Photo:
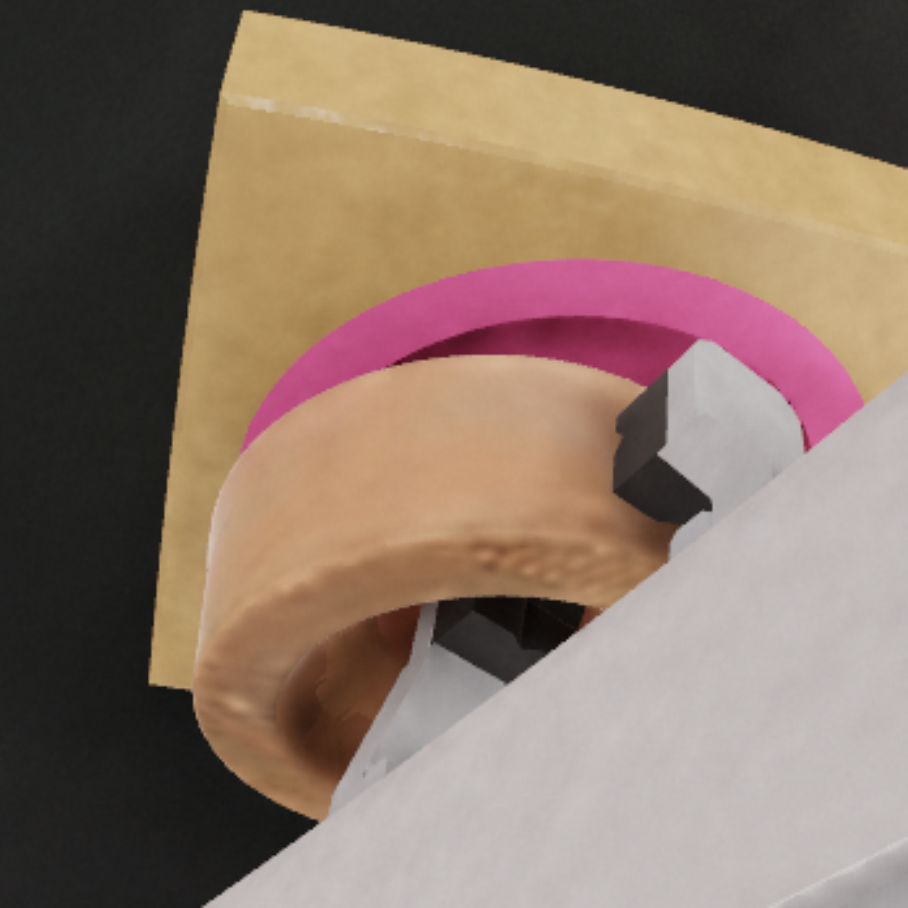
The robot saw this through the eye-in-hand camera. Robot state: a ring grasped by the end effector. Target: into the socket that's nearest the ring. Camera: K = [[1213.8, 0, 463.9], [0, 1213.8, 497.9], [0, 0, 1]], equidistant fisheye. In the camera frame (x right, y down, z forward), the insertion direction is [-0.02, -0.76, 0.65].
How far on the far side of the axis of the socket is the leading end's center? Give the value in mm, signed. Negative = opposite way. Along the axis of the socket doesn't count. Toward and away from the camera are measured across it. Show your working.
Leading end at (481, 550), socket at (558, 512)
Gap along the axis ≈ 16.7 mm
Pushed straight in, it lands at (479, 466)
Its miss has a component of 50.3 px toward the camera
Scale that way ≈ 4.05 px/mm
Offset = 50.3 / 4.05 = 12.4 mm
Answer: -12.4

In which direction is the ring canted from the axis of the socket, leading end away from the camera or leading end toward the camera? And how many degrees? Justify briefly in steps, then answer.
If it were straight, the ring would be seen about 52° from end-on
It's seen about 51° from end-on
Its rear end leans 52 - 51 = 1° toward the camera, so its leading end points away from the camera
Answer: Away, 1°

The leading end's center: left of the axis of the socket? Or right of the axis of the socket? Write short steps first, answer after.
Leading end at (481, 550), socket at (558, 512)
Gap along the axis ≈ 16.7 mm
Pushed straight in, it lands at (479, 466)
Its miss has a component of 76.4 px left
Scale that way ≈ 6.21 px/mm
Offset = 76.4 / 6.21 = 12.3 mm
Answer: Left

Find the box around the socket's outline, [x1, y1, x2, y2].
[300, 316, 813, 653]

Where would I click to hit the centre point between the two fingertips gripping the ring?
(602, 488)

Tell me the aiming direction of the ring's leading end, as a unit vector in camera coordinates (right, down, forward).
[-0.02, -0.75, 0.66]
